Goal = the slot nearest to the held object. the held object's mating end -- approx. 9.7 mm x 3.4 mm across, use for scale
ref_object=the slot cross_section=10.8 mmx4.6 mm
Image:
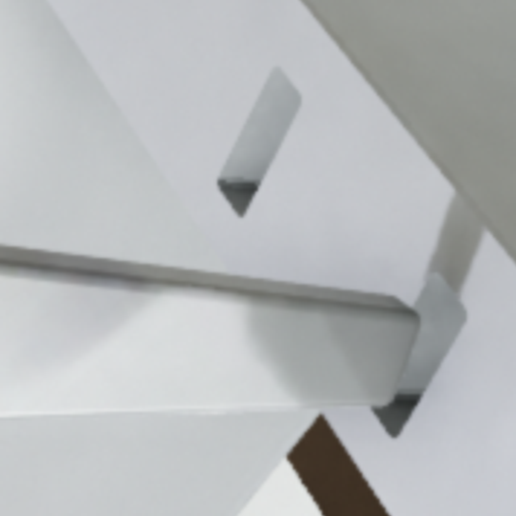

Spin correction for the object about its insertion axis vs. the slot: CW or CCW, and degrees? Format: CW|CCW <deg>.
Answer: CW 15.2

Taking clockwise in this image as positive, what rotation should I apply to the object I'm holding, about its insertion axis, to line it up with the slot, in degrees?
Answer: +15.2°

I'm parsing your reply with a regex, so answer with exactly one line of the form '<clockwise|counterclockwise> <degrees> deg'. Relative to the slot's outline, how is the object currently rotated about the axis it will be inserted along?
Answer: counterclockwise 15.2 deg
